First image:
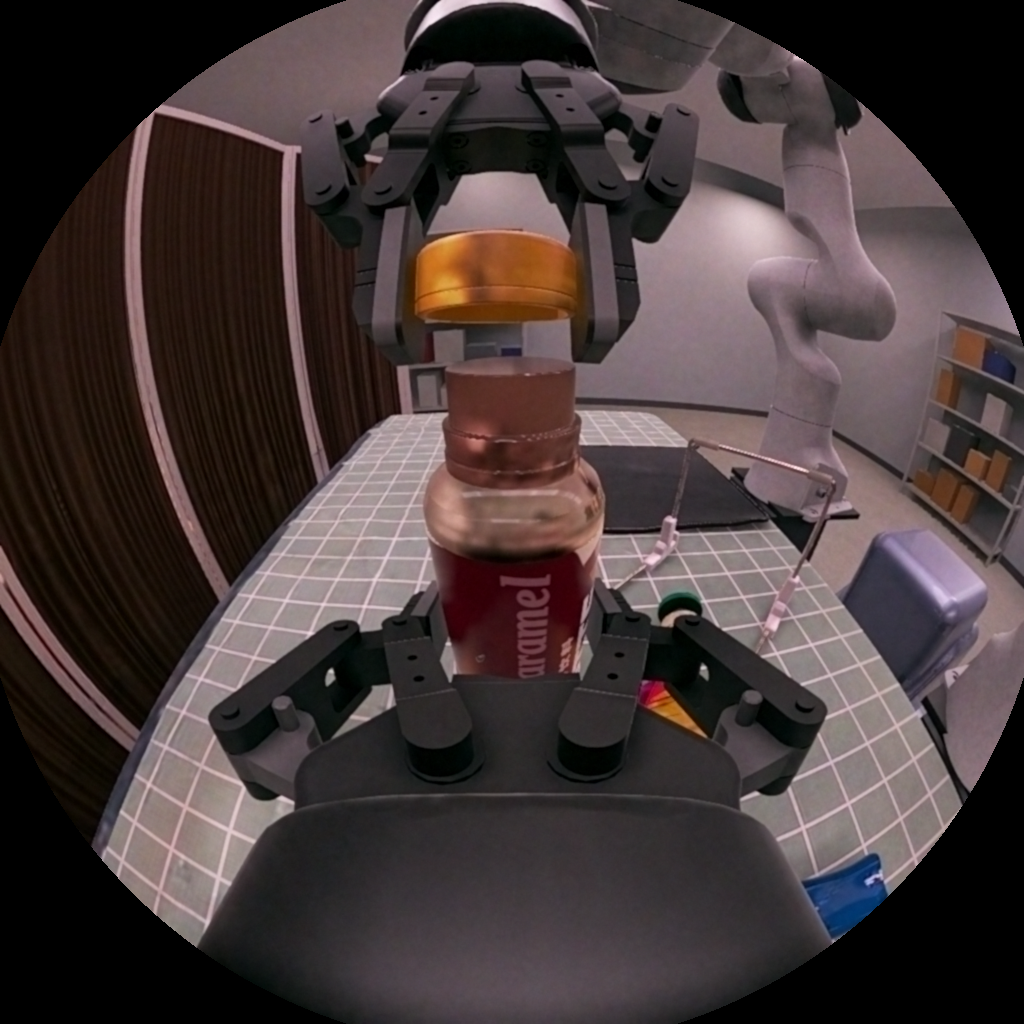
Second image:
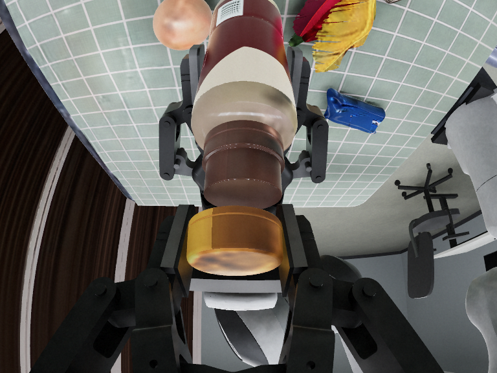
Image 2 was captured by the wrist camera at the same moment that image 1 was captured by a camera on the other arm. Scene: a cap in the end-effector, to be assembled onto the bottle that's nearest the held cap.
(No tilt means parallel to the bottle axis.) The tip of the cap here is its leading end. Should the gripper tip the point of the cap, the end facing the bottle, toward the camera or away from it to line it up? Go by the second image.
Toward the camera
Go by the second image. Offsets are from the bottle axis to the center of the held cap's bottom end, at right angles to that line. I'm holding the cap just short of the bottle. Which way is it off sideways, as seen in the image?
Left.
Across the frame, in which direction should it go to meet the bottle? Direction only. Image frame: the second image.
right
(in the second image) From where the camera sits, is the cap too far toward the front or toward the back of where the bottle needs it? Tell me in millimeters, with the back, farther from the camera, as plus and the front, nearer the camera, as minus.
+2.8 mm
